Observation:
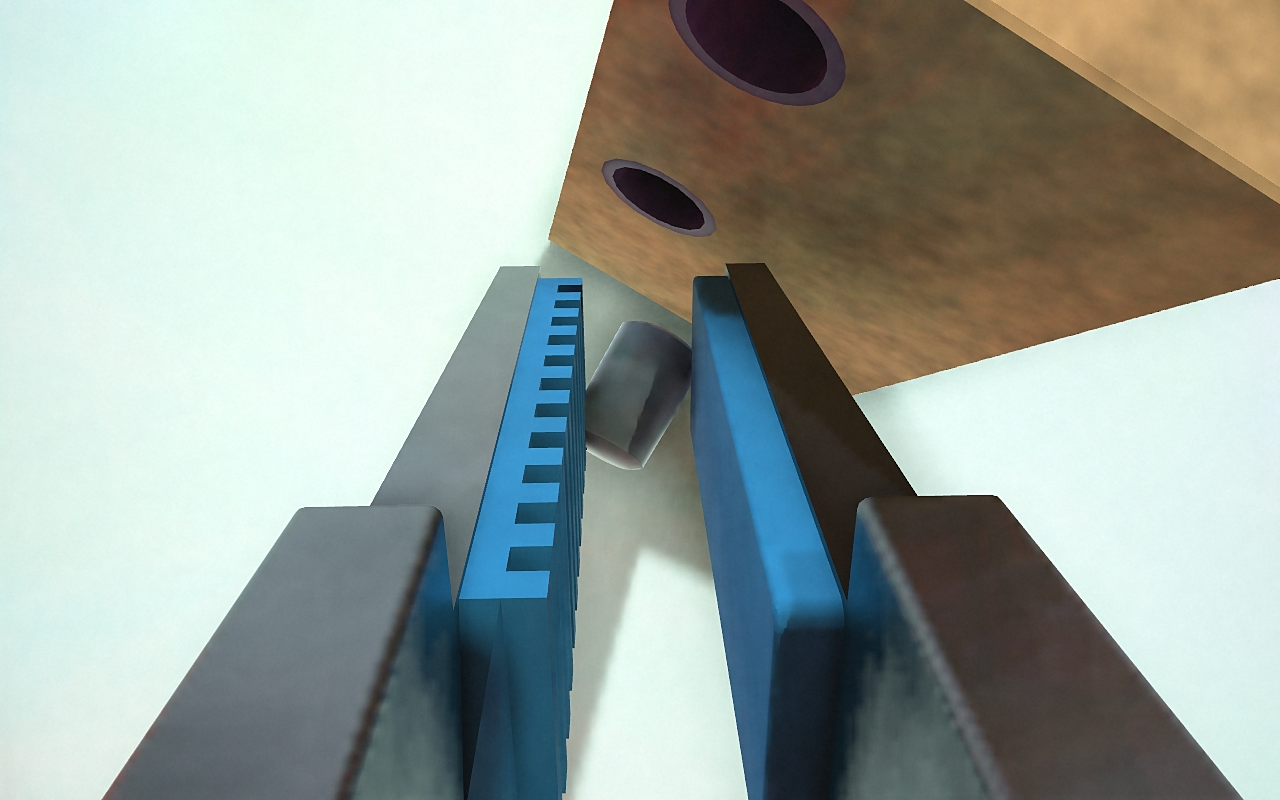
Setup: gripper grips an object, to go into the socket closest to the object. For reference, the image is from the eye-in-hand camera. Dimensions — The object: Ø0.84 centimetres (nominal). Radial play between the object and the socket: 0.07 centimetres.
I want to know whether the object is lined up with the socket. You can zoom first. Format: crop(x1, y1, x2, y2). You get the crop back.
crop(560, 50, 1010, 500)
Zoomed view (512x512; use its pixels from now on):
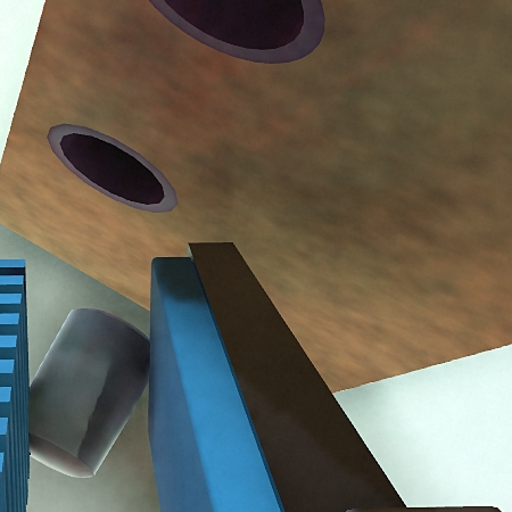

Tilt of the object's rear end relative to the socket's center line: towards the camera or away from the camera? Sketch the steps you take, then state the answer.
Leading end at [117, 330]
10 mm back along its center line: [61, 434]
If it were straight, that would be at [60, 434]
The difference has a component of 1.1 px towards the camera
At about 1.67 px/mm, that's 1.1 / 1.67 = 0.7 mm
Its rear end leans asin(0.7 / 10) = 4° that way, so its leading end points away from the camera
So: Towards

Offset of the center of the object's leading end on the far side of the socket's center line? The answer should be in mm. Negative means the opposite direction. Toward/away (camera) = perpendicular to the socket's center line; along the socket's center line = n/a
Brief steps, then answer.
Leading end at [117, 330], socket at [112, 170]
Gap along the axis ≈ 11.2 mm
Pushed straight in, it lands at [178, 219]
Its miss has a component of 9.2 px away from the camera
Scale that way ≈ 4.27 px/mm
Offset = 9.2 / 4.27 = 2.2 mm
So: 2.2

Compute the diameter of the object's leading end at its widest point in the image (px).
102 px

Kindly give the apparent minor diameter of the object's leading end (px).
31 px

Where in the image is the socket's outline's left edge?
[59, 140]

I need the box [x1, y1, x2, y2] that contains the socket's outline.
[60, 133, 164, 204]

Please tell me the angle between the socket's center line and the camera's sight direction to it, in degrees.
69°

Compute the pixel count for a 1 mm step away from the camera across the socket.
4.4

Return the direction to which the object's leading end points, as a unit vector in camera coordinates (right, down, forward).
[0.46, -0.85, 0.24]

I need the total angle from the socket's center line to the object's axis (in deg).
4°
